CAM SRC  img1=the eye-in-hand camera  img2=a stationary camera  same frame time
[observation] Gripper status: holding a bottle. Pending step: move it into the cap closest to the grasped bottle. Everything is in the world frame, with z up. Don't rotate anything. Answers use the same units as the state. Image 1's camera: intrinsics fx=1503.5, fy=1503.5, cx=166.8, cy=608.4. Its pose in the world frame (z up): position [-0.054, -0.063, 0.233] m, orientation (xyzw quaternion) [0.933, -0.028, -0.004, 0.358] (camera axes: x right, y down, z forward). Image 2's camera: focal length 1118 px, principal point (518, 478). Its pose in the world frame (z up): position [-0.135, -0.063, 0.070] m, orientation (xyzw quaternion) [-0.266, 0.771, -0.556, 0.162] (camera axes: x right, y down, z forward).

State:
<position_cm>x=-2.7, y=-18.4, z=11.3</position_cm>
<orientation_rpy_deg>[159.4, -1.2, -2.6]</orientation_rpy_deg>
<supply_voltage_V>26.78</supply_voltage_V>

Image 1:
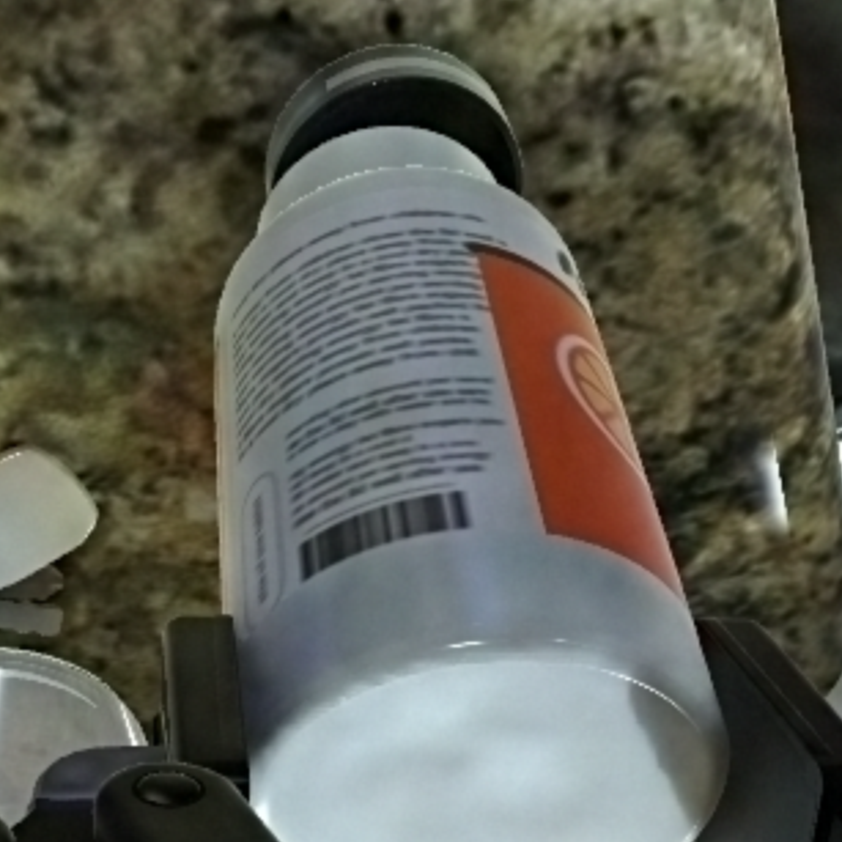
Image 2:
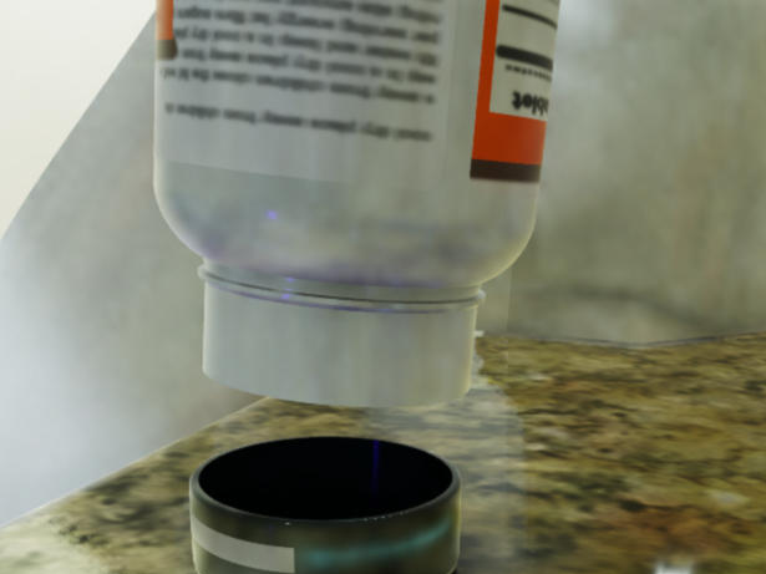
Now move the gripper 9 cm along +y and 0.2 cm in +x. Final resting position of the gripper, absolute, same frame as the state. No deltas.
x=-2.5, y=-9.4, z=11.3

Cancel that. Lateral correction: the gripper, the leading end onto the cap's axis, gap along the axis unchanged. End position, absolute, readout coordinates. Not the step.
x=-2.2, y=-18.6, z=11.3
